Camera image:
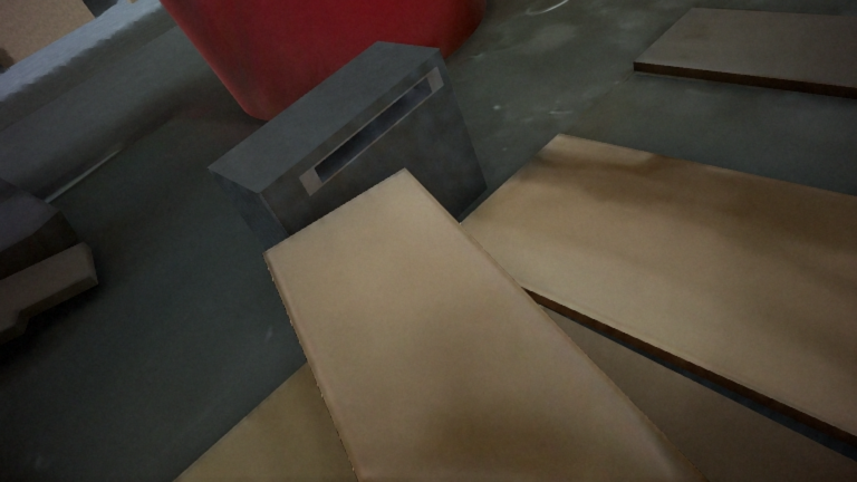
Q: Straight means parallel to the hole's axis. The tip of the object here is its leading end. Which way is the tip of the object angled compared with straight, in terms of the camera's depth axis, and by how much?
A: Away from the camera, 11°
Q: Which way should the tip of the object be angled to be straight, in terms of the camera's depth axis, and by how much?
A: Toward the camera, 11°
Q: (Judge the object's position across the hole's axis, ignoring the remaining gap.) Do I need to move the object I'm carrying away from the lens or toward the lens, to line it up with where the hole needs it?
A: I need to move it away from the lens.
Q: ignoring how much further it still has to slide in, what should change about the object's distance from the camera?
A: make it farther
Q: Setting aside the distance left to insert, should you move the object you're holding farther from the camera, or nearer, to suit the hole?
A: Farther
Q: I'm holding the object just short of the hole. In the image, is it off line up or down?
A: down
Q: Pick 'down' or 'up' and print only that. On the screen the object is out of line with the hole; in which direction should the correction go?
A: up
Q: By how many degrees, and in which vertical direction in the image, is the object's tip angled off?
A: 15° up
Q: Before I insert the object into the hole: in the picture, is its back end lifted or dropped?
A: Dropped
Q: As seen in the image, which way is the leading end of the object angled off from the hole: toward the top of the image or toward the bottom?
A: top
